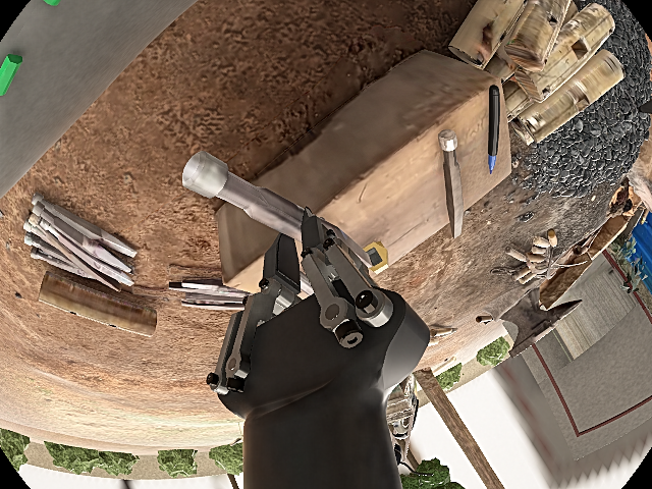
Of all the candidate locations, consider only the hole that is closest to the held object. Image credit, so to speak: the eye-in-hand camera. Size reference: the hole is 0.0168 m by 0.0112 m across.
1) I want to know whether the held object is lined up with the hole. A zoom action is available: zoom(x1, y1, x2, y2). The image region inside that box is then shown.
zoom(310, 190, 420, 300)
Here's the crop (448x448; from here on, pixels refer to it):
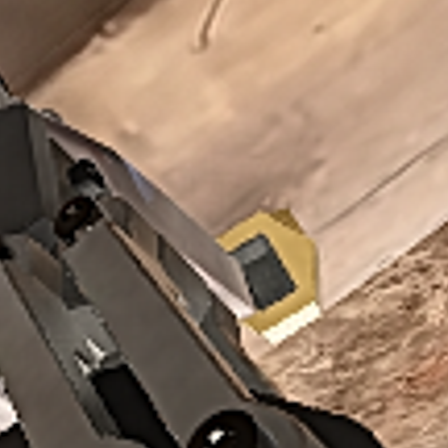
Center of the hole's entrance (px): (261, 271)
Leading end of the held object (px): (240, 292)
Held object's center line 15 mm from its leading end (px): (218, 280)
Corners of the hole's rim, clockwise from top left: (229, 256), (263, 236), (293, 287), (259, 307)
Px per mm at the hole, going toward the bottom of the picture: 3.5
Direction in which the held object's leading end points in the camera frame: [0.51, 0.26, 0.82]
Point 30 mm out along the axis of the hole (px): (249, 257)
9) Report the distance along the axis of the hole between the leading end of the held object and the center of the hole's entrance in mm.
Hard to tell from nearly end-on: roughly 9 to 40 mm. A look from the side would help.
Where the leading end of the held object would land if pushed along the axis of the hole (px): (248, 299)
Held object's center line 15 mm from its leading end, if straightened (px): (233, 285)
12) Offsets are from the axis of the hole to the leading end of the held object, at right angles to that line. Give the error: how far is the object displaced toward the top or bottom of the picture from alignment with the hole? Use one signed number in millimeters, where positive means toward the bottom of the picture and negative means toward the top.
+8 mm
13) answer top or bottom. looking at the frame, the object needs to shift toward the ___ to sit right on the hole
top
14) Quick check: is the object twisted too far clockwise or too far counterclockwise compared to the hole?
clockwise
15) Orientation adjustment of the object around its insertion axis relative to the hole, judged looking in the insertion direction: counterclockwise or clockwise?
counterclockwise
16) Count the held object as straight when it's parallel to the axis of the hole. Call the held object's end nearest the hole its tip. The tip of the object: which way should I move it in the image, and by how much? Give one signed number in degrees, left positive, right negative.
15°
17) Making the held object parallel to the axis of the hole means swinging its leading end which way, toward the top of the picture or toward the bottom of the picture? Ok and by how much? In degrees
6 degrees up
